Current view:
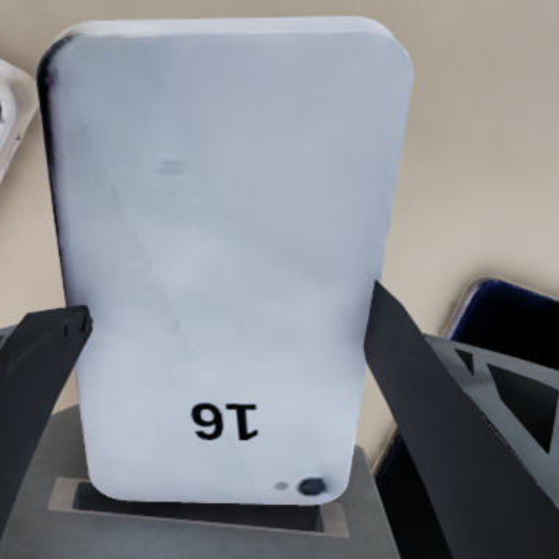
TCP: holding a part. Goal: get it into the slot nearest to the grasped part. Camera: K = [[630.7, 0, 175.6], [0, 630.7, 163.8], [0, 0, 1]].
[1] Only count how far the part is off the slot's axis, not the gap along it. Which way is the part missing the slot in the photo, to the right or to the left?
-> It's missing it to the right.

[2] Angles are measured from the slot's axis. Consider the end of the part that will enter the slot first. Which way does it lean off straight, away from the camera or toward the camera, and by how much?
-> Away from the camera, 13°

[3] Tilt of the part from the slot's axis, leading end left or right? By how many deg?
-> 3° right

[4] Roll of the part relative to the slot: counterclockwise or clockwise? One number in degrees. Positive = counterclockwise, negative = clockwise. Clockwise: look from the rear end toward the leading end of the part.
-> +1

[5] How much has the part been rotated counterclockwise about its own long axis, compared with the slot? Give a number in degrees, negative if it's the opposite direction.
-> +1
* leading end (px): (216, 488)
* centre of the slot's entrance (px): (197, 506)
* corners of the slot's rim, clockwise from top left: (78, 481), (318, 503), (325, 532), (71, 509)
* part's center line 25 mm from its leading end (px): (216, 415)
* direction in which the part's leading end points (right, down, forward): [0.03, 0.88, 0.47]
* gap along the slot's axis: 5.7 mm
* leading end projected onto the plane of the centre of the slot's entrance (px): (214, 508)
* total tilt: 14°
